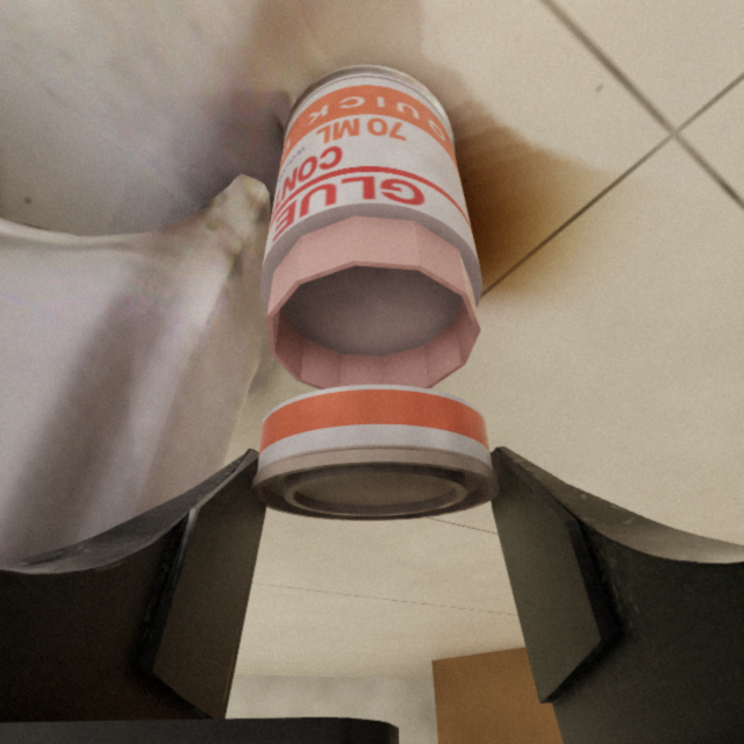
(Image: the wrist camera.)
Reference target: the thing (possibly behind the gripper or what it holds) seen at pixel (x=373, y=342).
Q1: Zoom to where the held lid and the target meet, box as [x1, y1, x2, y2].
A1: [240, 160, 640, 560]
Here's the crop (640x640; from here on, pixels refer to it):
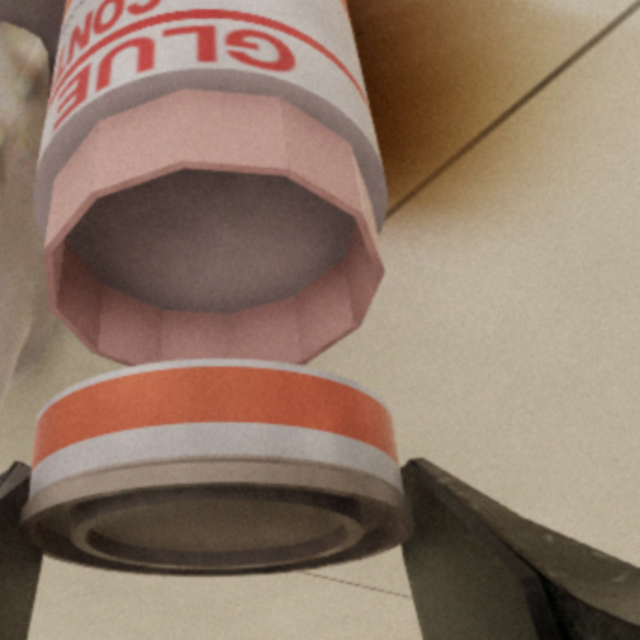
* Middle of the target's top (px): (213, 291)
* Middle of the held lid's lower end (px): (215, 436)
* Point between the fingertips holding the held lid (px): (216, 457)
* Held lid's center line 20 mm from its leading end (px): (217, 540)
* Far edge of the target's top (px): (215, 383)
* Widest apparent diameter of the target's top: 339 px
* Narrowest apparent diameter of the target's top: 219 px
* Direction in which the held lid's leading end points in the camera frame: [-0.02, -0.88, 0.47]
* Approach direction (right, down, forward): [-0.02, -0.81, 0.59]
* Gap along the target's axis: 16 mm
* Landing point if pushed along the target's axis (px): (213, 365)
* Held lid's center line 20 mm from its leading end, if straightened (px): (217, 535)
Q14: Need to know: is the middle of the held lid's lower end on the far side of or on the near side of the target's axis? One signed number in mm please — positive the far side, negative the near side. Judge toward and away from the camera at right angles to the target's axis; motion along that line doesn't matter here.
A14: 24
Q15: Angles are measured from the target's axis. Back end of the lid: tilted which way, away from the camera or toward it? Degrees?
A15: Away from the camera, 8°
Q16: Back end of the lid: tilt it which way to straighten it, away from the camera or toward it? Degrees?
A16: Toward the camera, 8°
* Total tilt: 8°
